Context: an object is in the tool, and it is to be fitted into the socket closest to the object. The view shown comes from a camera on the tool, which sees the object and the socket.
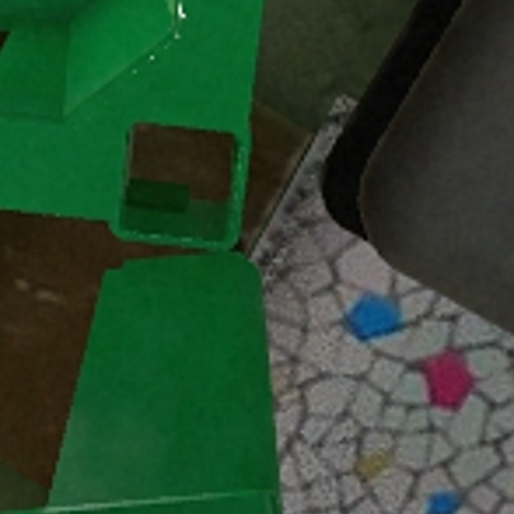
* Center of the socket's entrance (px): (179, 182)
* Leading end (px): (191, 312)
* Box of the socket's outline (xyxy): [117, 120, 242, 242]
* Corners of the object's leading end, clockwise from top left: (124, 260), (245, 249), (256, 364), (137, 375)
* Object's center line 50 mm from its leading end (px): (184, 442)
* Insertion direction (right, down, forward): [0.00, -0.25, 0.97]
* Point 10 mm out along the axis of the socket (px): (177, 197)
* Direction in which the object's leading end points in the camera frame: [-0.01, -0.24, 0.97]
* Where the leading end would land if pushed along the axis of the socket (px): (195, 257)
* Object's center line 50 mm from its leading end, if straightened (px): (181, 446)
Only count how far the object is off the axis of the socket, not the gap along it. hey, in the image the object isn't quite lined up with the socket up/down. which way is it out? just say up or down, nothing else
down
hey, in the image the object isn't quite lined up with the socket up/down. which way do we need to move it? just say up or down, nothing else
up
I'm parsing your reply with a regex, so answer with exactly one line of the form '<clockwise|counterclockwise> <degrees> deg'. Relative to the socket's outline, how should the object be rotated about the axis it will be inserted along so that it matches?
clockwise 12 deg
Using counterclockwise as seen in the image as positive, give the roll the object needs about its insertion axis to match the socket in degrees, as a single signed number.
-12
